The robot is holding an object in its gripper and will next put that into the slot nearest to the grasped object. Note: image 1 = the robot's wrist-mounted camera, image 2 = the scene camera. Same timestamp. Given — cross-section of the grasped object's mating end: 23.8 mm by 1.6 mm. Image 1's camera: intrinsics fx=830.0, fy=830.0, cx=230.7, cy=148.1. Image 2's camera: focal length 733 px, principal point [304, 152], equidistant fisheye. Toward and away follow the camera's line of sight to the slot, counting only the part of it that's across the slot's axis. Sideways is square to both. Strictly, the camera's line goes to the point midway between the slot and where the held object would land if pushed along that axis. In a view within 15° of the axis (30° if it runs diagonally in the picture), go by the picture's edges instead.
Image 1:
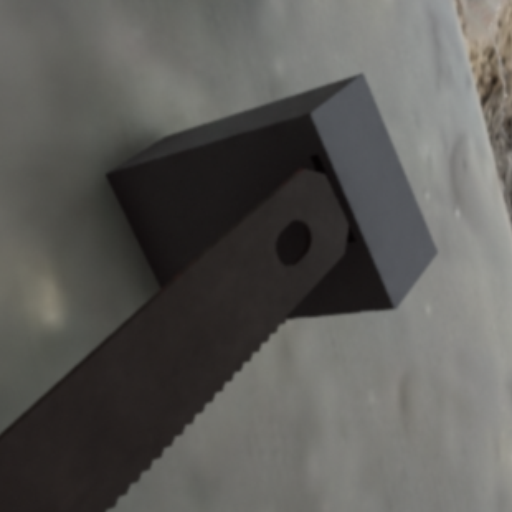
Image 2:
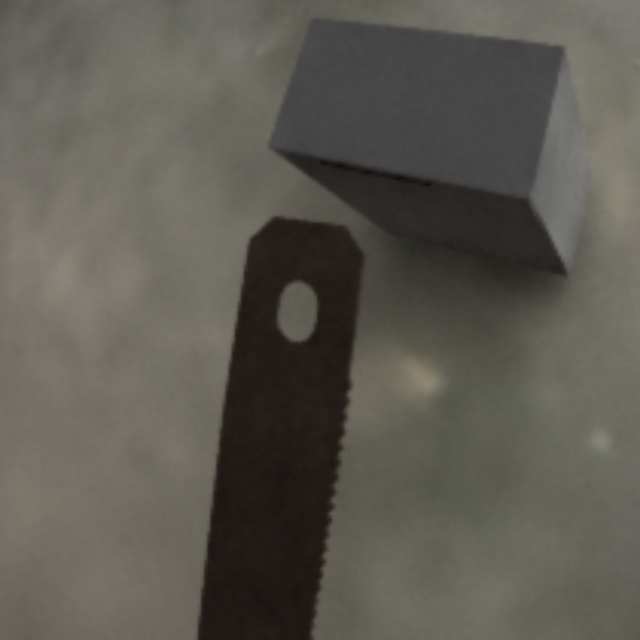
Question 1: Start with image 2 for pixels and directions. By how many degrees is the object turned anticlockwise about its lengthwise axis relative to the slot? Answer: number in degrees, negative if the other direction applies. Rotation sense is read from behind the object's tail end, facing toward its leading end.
-4
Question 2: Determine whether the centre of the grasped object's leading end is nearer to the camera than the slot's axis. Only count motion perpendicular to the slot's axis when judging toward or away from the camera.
Yes
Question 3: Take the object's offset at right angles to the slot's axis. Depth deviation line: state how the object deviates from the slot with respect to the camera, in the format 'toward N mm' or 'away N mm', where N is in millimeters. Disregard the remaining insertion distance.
toward 7.2 mm
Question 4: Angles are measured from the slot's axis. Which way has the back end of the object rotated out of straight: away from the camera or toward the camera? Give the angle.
Away from the camera, 7°
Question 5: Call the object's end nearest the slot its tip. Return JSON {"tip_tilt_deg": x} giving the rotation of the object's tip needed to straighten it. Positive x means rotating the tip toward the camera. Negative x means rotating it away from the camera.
{"tip_tilt_deg": -7}
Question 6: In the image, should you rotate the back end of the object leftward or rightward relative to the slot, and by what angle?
Leftward, 10°
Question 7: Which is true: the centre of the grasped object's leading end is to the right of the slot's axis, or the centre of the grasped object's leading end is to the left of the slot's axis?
Left
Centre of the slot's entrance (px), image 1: [333, 199]
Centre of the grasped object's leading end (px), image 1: [334, 199]
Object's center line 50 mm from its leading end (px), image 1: [192, 341]
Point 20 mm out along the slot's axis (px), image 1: [294, 236]
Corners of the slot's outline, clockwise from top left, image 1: [310, 156], [318, 154], [356, 241], [347, 243]
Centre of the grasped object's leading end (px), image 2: [309, 221]
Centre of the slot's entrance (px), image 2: [372, 172]
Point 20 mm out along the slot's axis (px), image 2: [342, 269]
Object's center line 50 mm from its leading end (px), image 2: [275, 478]
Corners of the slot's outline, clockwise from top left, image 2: [315, 159], [428, 182], [431, 186], [320, 163]
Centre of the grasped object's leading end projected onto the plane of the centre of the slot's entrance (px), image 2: [331, 151]
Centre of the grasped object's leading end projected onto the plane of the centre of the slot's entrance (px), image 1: [360, 175]
